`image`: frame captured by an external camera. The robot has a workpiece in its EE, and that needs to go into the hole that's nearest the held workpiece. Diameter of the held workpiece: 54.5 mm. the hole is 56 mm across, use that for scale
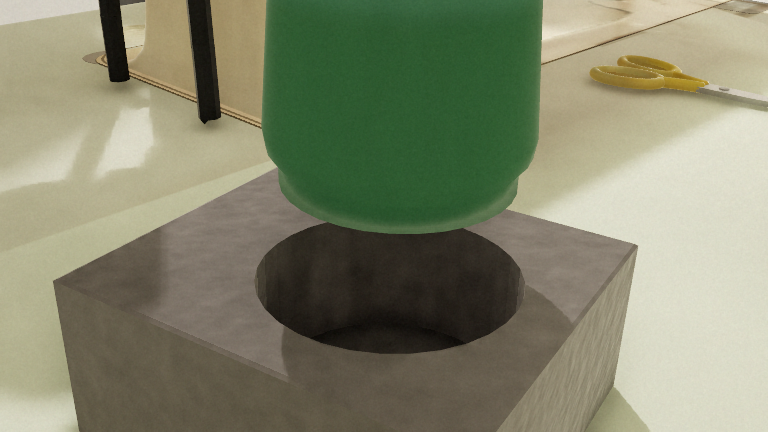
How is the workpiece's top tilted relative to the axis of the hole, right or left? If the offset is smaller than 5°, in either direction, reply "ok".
ok
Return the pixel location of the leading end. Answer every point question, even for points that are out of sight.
(398, 178)
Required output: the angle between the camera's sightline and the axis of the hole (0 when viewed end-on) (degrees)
60°
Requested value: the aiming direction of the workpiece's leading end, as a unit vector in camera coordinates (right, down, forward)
[-0.03, 0.89, 0.45]
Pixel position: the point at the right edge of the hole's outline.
(524, 279)
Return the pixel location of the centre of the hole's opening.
(389, 274)
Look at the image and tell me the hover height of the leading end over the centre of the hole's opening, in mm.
19 mm
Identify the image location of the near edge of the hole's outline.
(387, 354)
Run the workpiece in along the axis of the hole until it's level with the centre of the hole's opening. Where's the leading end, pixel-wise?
(395, 261)
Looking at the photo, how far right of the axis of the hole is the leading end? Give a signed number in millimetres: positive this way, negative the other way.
1
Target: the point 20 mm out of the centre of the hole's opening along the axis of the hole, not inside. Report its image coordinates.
(392, 187)
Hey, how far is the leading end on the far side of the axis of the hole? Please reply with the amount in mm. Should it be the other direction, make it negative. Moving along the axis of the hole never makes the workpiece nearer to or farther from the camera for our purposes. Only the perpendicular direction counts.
6
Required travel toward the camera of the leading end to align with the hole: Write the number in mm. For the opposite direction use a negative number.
6
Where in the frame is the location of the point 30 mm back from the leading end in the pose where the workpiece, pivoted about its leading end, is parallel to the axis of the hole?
(402, 33)
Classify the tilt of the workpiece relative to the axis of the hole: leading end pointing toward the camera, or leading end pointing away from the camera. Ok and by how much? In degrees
away, 1°
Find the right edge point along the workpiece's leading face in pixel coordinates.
(517, 182)
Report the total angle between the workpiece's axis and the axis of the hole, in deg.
1°
